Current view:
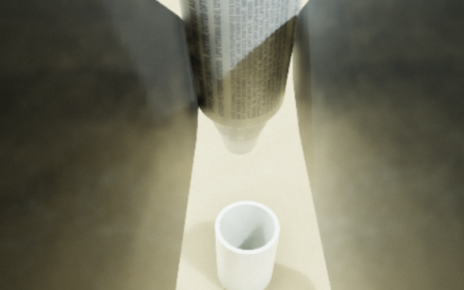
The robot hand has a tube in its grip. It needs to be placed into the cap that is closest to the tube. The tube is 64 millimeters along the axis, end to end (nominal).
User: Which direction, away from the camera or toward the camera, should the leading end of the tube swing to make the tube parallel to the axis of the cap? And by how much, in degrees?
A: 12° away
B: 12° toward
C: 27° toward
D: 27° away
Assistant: B
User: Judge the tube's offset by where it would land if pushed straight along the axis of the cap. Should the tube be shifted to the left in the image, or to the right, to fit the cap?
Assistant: It should be shifted to the right.
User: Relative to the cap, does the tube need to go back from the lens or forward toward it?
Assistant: Back from the lens, 3.0 mm.
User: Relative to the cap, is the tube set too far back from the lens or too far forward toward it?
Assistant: Too far forward toward the lens, 3.0 mm.
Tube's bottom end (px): (239, 141)
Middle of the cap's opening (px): (247, 226)
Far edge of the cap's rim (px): (248, 204)
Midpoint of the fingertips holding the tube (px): (239, 51)
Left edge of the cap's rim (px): (219, 224)
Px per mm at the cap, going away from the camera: 3.5
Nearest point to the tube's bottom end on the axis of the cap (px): (254, 131)
